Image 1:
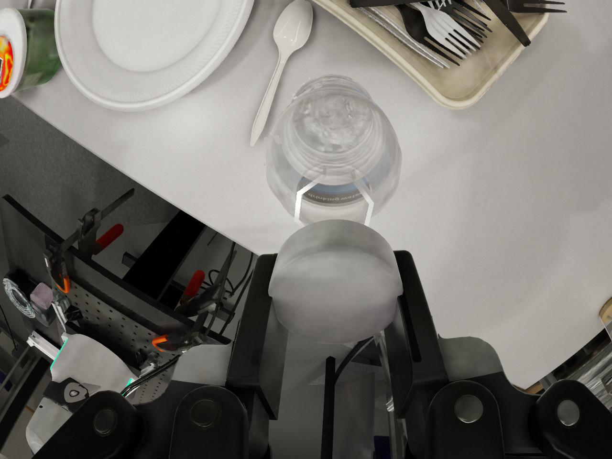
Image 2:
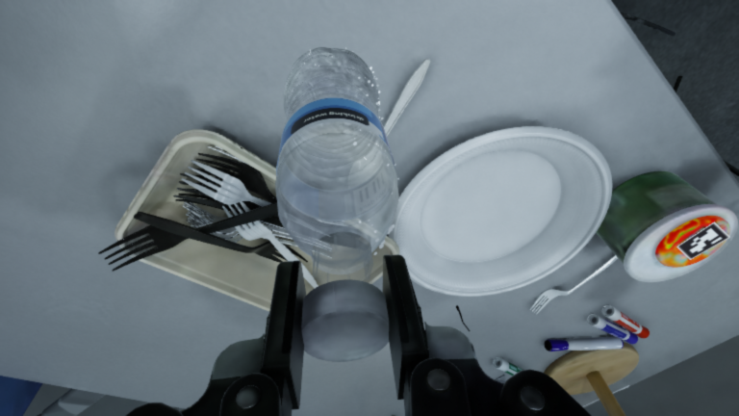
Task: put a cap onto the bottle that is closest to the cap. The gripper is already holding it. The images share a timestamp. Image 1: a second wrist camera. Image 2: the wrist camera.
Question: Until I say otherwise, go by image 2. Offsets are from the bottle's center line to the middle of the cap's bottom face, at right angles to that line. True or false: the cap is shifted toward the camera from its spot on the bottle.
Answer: True
